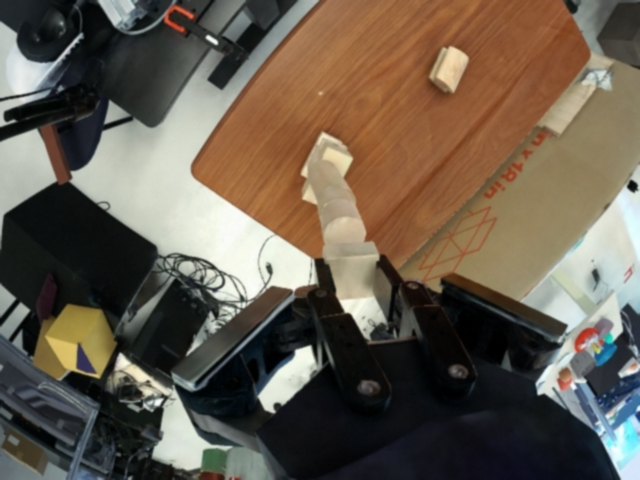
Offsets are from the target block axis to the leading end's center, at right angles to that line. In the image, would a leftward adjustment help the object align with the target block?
No
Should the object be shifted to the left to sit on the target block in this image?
No
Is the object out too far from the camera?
Yes
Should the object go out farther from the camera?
No
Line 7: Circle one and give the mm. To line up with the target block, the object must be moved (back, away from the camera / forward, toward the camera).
Forward, toward the camera, 2.3 mm
